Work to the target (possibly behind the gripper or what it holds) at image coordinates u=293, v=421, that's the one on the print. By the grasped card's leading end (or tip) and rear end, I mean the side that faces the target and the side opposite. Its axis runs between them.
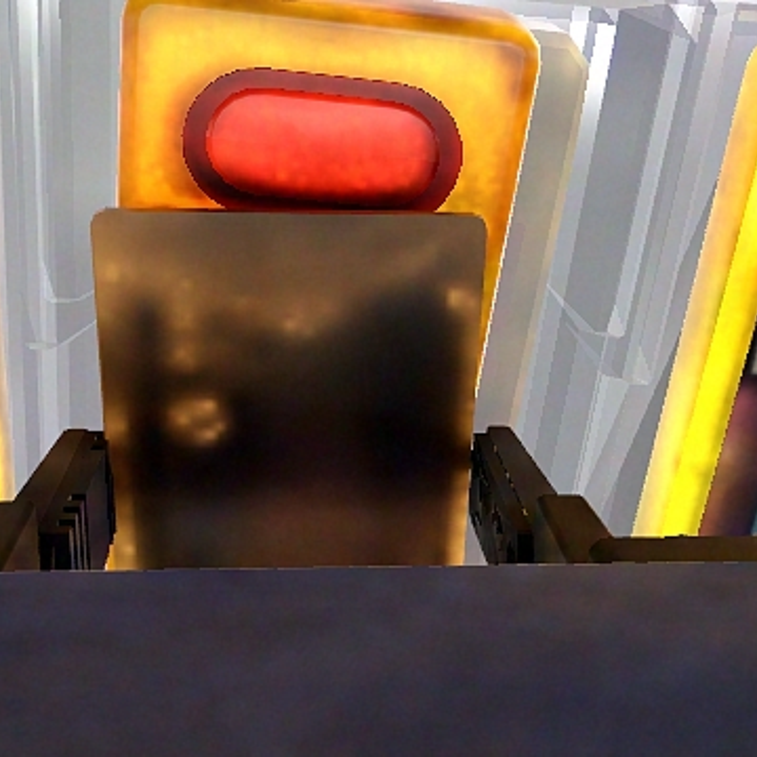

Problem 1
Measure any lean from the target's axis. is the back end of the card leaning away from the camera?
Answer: no
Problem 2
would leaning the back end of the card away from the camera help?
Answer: yes
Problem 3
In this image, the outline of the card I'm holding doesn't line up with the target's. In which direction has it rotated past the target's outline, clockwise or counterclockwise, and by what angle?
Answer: Counterclockwise, 5°.
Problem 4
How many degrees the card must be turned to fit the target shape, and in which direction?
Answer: 5° clockwise
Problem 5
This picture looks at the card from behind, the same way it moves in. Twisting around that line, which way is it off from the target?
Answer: Counterclockwise.
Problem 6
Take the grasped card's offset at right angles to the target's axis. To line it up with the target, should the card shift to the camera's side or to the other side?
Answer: the camera's side
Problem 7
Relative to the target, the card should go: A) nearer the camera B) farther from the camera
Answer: A
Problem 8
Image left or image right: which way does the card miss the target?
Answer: Image left
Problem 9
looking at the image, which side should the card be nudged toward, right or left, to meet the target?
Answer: right
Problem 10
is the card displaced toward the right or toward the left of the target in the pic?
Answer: toward the left
